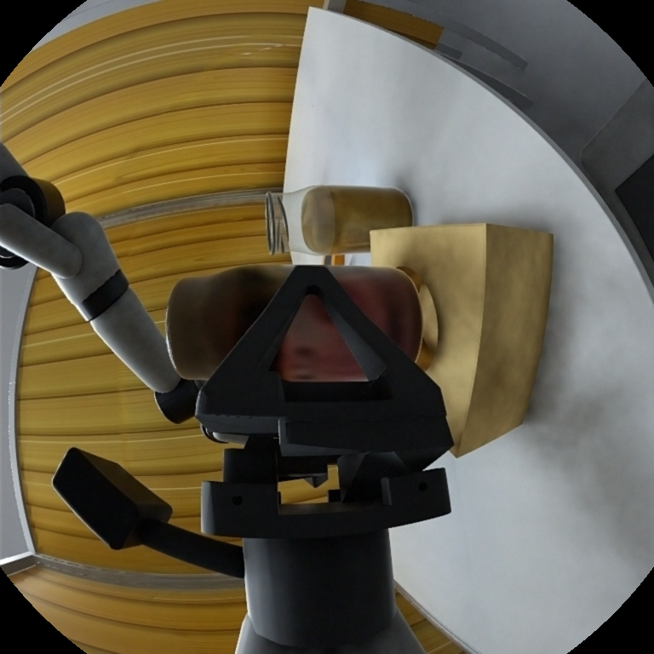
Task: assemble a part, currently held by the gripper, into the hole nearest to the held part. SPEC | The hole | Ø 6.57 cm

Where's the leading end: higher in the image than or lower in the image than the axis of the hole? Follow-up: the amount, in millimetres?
lower, 1 mm
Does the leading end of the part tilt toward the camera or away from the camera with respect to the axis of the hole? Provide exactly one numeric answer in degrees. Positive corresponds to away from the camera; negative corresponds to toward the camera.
-3.2
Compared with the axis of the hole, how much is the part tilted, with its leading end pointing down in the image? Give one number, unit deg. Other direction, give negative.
+6.7
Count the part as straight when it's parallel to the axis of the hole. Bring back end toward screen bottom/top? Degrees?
Toward screen bottom, 6.7°
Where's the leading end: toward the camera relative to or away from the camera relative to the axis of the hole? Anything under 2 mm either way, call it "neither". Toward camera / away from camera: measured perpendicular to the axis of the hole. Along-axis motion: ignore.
toward
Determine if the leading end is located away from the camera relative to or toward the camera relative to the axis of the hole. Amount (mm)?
toward, 5 mm
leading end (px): [400, 323]
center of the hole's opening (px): [404, 322]
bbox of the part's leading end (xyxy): [381, 273, 426, 373]
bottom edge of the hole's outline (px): [411, 376]
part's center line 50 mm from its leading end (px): [312, 325]
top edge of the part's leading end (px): [397, 274]
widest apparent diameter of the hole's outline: 111 px
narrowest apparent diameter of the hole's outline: 56 px
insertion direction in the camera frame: [0.96, -0.14, 0.25]
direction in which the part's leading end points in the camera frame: [0.98, -0.02, 0.19]
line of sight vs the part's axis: 64.0°
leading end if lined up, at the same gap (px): [396, 323]
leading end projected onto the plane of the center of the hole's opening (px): [408, 322]
